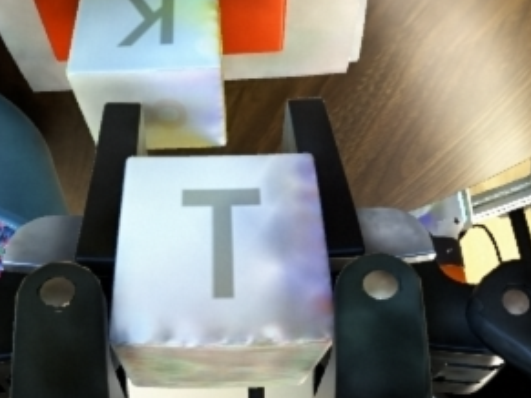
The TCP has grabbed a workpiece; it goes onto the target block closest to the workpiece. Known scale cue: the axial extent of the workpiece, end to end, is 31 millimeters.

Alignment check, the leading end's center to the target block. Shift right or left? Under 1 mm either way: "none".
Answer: Left
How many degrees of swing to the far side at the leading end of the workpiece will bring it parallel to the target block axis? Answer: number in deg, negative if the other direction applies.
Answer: -6
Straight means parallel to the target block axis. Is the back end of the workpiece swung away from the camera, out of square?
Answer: No
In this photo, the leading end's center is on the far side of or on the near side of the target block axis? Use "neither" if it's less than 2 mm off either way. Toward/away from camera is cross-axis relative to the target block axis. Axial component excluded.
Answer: Near side
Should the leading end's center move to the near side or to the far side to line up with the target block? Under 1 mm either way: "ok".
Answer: Far side
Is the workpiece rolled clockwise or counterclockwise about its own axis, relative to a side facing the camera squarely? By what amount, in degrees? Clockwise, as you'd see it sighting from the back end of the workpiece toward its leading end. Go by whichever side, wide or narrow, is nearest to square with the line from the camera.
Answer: Clockwise, 2°
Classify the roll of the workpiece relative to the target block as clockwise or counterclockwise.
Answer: Clockwise
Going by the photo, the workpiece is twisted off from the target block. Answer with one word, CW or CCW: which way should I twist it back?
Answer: CCW
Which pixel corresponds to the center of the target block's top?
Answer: [152, 115]
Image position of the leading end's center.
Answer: [218, 201]
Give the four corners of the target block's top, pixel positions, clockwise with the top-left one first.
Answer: [63, 74], [222, 67], [227, 148], [97, 151]
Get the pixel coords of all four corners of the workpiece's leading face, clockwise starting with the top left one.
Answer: [125, 152], [314, 149], [291, 236], [141, 238]
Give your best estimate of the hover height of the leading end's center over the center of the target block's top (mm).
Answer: 21.1 mm
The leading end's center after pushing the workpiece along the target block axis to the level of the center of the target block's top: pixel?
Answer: [215, 103]
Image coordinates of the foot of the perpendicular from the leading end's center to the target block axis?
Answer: [147, 210]
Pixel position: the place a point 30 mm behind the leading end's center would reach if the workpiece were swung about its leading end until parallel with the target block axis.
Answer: [221, 370]
